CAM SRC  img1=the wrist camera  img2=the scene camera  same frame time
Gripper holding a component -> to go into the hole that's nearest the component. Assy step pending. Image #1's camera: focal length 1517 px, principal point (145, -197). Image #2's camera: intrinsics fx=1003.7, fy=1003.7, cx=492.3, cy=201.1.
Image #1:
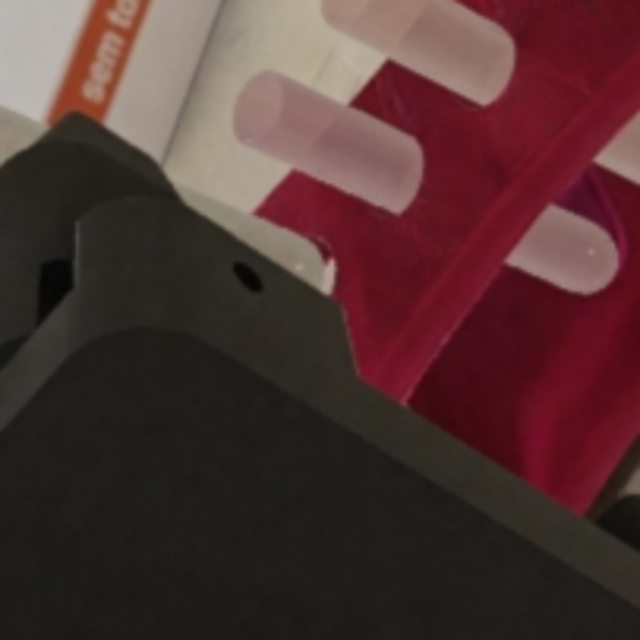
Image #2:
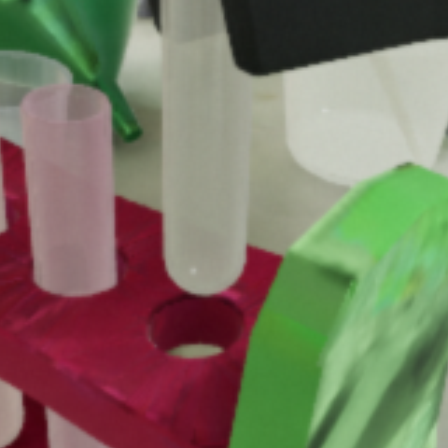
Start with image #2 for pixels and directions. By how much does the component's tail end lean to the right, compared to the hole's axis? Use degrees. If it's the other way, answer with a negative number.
-1

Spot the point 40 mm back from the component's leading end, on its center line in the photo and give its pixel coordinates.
(208, 29)

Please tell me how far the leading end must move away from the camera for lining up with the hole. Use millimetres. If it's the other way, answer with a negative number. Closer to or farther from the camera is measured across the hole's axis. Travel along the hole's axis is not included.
-5.6

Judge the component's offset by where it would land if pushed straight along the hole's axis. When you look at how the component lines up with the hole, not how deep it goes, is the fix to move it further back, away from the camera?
No

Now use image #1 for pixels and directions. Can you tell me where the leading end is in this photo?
(313, 284)

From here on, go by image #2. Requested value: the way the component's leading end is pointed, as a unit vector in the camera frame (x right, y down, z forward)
[-0.17, 0.83, 0.54]

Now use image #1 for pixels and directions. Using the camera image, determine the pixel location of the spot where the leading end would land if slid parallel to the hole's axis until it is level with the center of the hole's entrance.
(324, 288)

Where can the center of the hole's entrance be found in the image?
(301, 277)

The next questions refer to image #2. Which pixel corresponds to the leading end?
(205, 286)

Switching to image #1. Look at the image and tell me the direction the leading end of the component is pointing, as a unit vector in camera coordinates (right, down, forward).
[0.76, 0.44, 0.48]

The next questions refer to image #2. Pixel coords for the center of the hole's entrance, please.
(196, 324)

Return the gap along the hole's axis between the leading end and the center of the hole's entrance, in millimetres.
2.4 mm

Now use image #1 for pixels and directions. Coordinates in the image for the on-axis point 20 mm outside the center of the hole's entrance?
(202, 237)

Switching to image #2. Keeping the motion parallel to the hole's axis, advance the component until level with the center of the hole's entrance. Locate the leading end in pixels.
(204, 299)
